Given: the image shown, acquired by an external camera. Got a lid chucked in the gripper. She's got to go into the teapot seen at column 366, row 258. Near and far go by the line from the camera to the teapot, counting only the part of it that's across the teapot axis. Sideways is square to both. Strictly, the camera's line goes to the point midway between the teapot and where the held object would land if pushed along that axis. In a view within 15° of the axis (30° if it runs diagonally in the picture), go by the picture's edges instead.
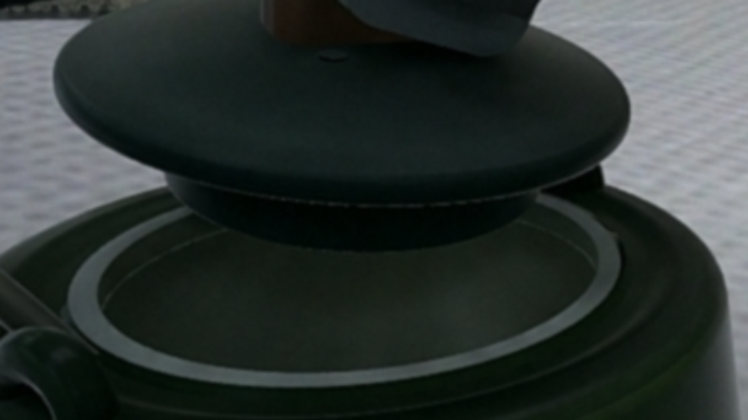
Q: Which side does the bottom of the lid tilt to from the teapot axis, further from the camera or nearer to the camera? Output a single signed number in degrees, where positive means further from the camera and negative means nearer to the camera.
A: +6
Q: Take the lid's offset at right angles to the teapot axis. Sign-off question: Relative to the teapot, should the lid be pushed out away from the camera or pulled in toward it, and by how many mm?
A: In toward the camera, 8 mm
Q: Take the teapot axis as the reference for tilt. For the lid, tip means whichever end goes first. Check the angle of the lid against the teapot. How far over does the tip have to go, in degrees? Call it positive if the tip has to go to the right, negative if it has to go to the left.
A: +5°
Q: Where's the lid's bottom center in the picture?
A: (363, 169)
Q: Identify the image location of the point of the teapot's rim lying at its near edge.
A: (371, 369)
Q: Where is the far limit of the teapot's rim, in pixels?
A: (362, 180)
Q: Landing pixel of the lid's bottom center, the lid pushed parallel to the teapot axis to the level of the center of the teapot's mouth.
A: (366, 233)
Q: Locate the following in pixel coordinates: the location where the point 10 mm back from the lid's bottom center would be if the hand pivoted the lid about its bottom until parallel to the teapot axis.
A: (359, 90)
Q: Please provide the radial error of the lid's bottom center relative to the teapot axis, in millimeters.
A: 8
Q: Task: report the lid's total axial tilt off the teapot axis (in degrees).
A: 8
